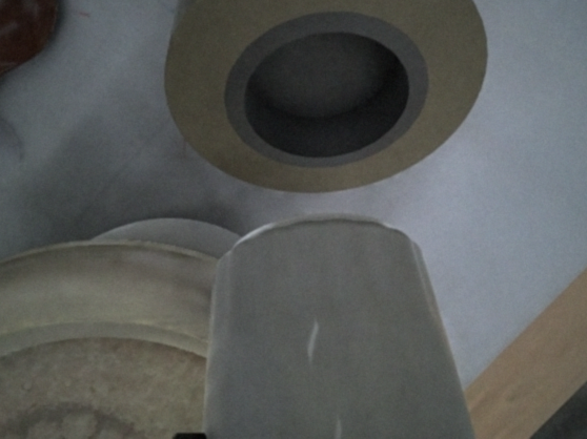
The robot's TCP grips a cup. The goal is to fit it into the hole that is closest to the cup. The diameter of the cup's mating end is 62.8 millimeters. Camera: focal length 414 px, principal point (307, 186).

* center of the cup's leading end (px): (317, 259)
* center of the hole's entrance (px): (326, 104)
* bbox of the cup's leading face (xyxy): [226, 211, 407, 293]
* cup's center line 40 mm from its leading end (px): (332, 403)
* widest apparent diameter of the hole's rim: 167 px
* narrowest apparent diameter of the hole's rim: 124 px
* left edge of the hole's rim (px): (245, 115)
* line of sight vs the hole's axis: 43.3°
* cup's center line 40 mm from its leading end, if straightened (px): (331, 403)
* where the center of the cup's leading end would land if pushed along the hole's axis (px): (302, 108)

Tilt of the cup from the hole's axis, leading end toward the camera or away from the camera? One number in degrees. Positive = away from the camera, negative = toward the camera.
-0.4
